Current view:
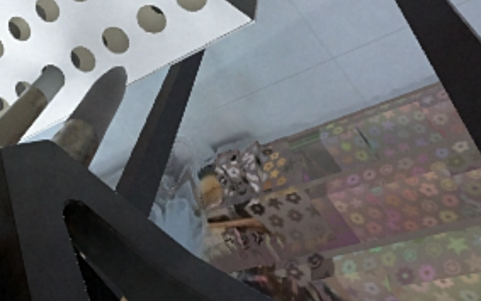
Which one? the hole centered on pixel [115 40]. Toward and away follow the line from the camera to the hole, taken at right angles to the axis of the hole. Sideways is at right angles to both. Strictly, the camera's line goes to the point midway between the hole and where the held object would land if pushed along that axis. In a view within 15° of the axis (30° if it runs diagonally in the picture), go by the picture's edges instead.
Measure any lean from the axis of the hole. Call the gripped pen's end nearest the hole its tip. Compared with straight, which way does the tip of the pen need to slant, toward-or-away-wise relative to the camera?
Toward the camera

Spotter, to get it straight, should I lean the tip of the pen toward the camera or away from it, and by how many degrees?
Toward the camera, 15°

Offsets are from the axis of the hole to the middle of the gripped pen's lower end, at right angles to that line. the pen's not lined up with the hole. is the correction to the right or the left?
to the left

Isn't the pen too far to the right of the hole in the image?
Yes

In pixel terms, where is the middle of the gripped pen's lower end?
(122, 69)

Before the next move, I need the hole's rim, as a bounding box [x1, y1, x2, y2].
[101, 26, 129, 54]

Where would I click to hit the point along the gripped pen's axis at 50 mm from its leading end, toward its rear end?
(78, 140)

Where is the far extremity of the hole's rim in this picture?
(108, 50)

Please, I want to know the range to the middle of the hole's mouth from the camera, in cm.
17.8 cm

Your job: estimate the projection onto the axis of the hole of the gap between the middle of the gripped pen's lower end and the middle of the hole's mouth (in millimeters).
11.6 mm

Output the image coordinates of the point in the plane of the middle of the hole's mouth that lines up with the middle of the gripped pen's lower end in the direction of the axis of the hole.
(132, 53)

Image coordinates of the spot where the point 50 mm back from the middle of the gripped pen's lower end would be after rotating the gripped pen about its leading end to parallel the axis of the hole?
(55, 174)
